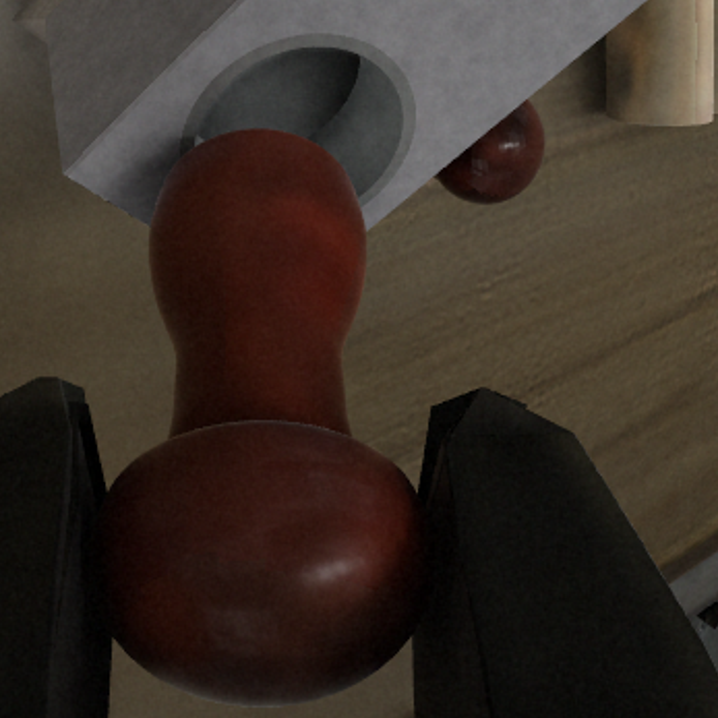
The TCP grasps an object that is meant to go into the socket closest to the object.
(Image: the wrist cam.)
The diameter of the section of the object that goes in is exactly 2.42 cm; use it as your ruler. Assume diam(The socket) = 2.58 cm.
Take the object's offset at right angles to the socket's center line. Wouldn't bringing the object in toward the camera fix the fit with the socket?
Yes
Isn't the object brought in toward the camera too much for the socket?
No
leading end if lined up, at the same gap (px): (312, 164)
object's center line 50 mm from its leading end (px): (262, 597)
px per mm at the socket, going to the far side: 6.5
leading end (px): (257, 209)
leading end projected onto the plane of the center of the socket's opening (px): (248, 185)
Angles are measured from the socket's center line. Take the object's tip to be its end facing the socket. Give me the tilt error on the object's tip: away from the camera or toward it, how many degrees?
Away from the camera, 7°
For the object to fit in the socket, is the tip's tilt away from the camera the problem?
Yes
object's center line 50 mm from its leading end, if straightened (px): (405, 591)
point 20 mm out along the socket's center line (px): (355, 252)
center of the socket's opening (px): (301, 141)
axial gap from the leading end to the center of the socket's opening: 5 mm
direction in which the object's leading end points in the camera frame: [-0.03, -0.69, 0.72]
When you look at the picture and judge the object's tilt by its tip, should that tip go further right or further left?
The tip should go further left.
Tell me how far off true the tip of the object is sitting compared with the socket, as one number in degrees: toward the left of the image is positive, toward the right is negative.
-12°
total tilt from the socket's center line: 14 degrees
